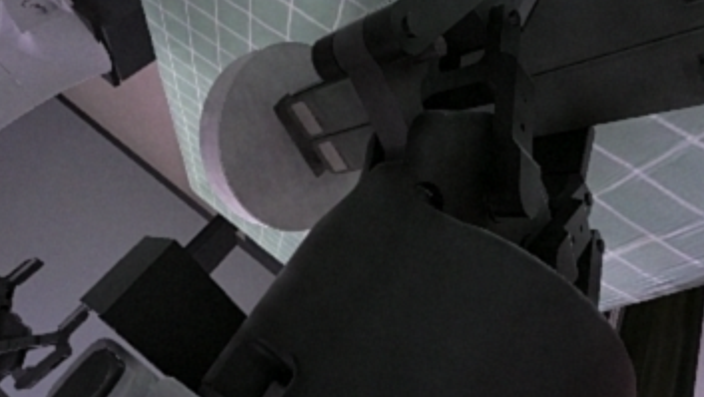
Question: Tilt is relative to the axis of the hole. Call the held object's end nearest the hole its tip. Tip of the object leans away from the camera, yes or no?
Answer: No
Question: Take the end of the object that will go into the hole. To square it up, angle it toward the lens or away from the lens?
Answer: Away from the lens
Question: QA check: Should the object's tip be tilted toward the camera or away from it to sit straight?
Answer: The tip should be tilted 5° away from the camera.
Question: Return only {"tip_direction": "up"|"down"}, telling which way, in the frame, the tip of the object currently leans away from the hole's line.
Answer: {"tip_direction": "down"}
